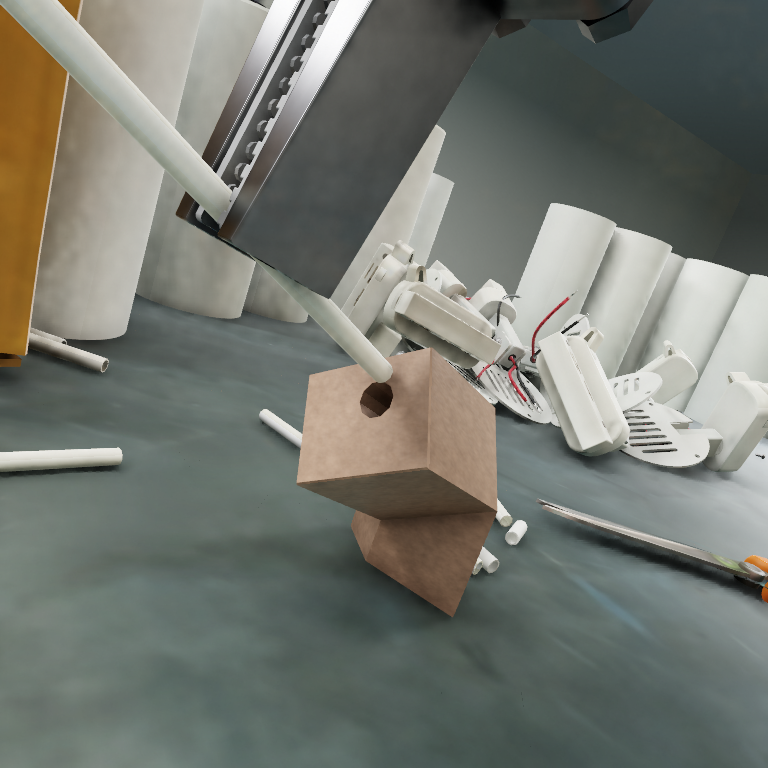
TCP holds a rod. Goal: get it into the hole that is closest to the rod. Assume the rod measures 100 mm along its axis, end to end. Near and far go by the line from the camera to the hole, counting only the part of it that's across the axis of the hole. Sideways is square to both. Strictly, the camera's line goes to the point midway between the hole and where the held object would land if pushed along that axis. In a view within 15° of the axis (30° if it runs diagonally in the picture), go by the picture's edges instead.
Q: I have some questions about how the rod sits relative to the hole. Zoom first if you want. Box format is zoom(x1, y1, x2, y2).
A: zoom(280, 280, 440, 440)
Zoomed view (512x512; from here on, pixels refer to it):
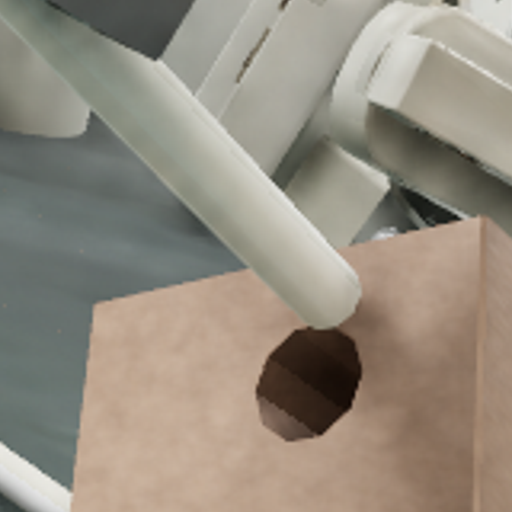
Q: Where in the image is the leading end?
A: [329, 298]
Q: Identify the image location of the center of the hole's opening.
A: [308, 381]
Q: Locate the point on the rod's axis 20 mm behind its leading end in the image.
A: [192, 154]
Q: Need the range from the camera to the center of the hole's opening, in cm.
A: 14.5 cm
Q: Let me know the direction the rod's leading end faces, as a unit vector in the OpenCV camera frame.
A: [0.45, 0.46, 0.76]
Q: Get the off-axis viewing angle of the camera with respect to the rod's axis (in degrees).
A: 41
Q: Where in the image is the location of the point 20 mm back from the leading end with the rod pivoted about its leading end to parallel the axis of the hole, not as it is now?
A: [175, 177]
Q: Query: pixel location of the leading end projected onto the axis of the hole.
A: [289, 368]
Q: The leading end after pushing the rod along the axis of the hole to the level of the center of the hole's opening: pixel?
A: [347, 312]
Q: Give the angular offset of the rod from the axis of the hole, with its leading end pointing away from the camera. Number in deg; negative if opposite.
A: 0
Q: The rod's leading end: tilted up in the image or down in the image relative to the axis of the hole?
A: Down
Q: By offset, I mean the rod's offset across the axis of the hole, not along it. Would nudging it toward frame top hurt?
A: Yes
